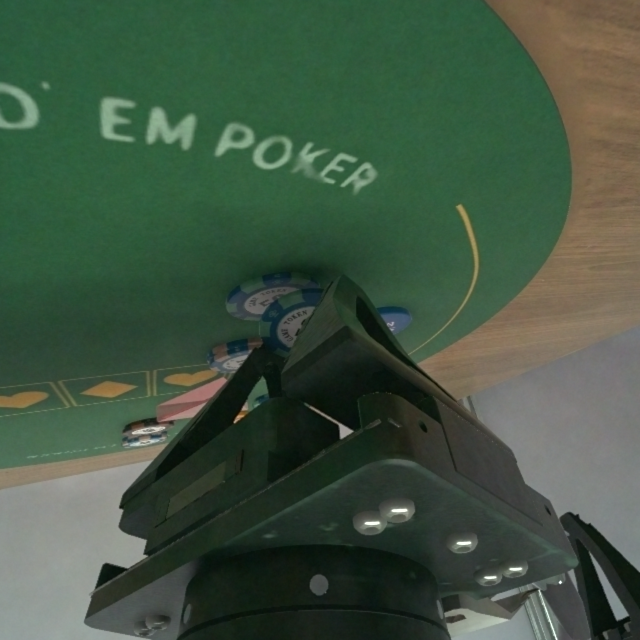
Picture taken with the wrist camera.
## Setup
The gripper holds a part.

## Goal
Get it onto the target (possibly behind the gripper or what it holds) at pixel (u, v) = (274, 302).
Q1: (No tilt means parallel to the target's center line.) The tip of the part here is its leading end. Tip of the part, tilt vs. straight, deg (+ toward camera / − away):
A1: -22.0°

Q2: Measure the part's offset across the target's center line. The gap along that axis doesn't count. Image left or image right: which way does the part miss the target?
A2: Image right

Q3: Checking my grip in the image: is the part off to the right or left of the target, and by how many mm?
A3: Right, 11.5 mm

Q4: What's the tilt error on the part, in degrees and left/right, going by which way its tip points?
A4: 3.1° right

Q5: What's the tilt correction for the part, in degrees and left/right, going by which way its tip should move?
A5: 3.1° left
